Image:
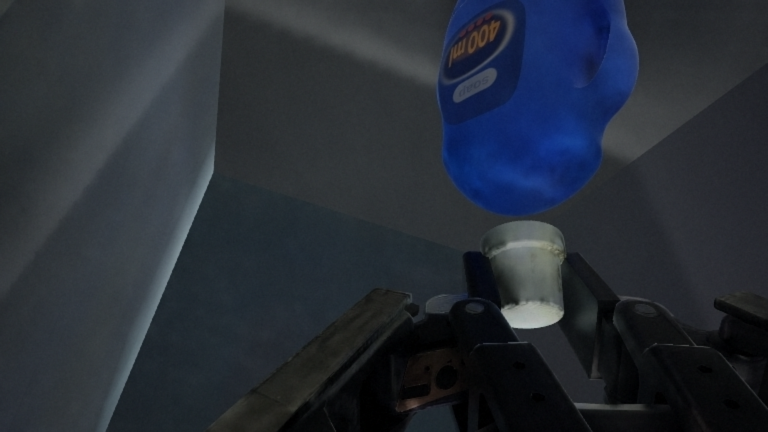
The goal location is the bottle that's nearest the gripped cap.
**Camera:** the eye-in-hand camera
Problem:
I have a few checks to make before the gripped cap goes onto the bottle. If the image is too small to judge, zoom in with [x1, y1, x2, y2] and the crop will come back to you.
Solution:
[410, 170, 590, 350]
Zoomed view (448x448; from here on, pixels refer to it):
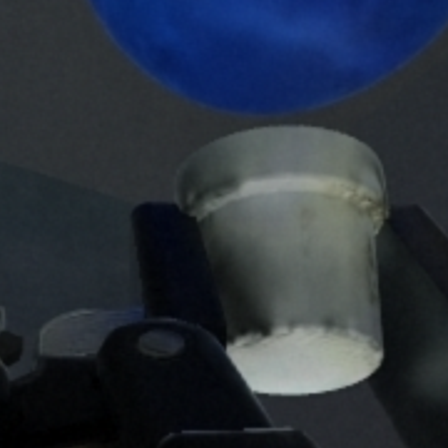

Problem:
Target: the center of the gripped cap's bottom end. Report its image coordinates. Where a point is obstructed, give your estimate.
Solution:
(276, 179)

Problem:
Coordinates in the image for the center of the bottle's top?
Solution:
(280, 86)

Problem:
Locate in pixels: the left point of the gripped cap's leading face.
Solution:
(173, 184)

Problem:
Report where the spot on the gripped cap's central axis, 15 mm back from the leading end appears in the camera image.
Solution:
(287, 287)

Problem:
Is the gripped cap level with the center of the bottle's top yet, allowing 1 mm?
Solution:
No

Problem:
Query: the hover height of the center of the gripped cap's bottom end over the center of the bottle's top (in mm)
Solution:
13.7

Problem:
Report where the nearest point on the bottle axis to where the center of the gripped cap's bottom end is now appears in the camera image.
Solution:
(277, 178)

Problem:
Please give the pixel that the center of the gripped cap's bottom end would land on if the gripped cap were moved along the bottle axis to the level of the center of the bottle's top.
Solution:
(279, 87)

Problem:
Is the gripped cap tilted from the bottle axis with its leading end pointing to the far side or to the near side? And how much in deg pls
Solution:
2° to the far side

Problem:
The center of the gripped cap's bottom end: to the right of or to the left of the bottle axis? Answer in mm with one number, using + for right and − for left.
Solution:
-0.2
